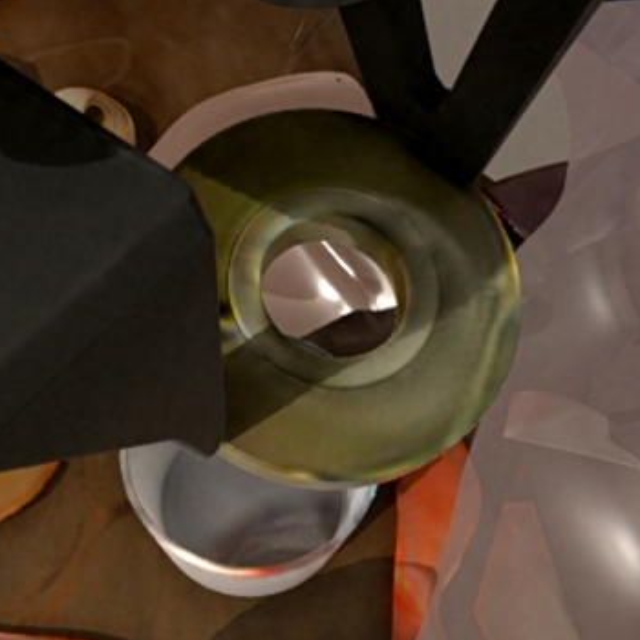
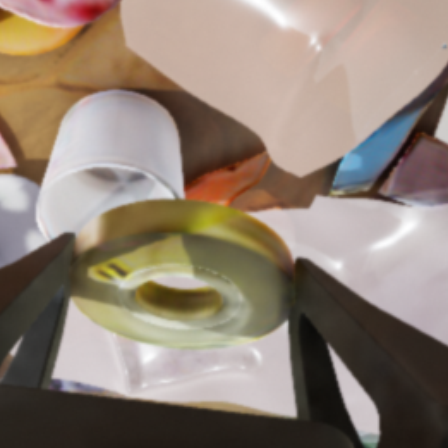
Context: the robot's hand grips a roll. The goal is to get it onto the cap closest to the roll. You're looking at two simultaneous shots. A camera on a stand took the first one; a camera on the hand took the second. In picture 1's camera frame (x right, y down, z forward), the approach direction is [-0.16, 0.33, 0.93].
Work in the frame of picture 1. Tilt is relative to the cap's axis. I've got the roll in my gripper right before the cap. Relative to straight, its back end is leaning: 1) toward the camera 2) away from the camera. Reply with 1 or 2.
1
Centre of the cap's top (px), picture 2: (110, 220)
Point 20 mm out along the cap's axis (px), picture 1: (255, 402)
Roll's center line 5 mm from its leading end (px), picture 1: (332, 296)
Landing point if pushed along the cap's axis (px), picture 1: (317, 355)
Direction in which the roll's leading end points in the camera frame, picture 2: [0.11, -0.73, 0.68]
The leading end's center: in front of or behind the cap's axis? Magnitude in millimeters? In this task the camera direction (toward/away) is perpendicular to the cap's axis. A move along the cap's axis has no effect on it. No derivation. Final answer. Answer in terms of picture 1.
18 mm behind
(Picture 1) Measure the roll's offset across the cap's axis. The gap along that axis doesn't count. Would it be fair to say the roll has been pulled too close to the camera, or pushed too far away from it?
pushed
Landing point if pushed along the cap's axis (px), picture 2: (180, 216)
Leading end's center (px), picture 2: (181, 266)
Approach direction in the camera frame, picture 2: [0.04, -0.64, 0.77]
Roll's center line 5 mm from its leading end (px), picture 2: (180, 283)
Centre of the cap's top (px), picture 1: (254, 445)
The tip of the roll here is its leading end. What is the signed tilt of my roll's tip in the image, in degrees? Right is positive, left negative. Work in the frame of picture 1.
-4°
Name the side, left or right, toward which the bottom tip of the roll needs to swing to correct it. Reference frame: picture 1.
right
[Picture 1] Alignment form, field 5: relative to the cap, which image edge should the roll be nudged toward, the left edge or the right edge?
Left edge
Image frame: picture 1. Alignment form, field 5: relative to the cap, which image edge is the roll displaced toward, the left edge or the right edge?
Right edge
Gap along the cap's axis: 18 mm
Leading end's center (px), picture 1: (327, 308)
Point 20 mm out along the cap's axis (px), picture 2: (104, 276)
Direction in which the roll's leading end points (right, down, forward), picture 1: [-0.22, 0.20, 0.95]
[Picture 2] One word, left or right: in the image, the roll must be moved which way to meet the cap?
left
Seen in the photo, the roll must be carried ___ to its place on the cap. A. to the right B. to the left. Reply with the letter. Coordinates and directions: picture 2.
B
